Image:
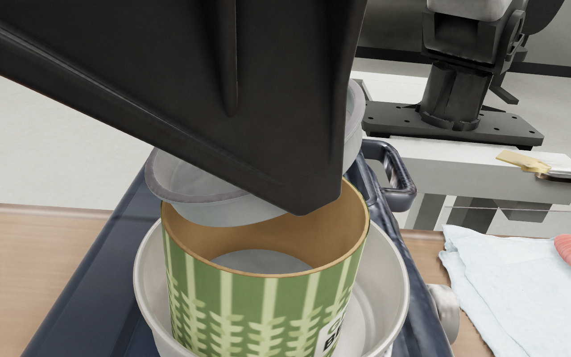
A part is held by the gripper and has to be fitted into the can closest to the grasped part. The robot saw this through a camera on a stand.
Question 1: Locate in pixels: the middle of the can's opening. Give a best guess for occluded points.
[267, 201]
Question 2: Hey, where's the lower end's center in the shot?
[263, 155]
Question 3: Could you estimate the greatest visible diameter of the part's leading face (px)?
203
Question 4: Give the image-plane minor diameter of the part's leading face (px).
103
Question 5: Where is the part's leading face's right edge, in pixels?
[361, 128]
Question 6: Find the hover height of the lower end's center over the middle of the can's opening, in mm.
14.2
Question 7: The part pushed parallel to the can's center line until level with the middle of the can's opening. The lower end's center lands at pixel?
[260, 195]
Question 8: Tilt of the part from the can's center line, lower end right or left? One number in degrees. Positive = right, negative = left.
23
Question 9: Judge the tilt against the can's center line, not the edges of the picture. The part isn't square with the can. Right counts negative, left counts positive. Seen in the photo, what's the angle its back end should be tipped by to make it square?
-23°
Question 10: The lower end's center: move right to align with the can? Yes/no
Yes
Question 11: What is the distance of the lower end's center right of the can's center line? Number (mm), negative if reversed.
-2.2
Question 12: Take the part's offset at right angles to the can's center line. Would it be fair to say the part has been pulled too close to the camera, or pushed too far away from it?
pushed
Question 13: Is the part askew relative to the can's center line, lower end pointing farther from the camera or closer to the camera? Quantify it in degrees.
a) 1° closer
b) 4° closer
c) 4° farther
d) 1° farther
c
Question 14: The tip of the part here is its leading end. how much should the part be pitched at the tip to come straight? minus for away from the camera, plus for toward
+4°
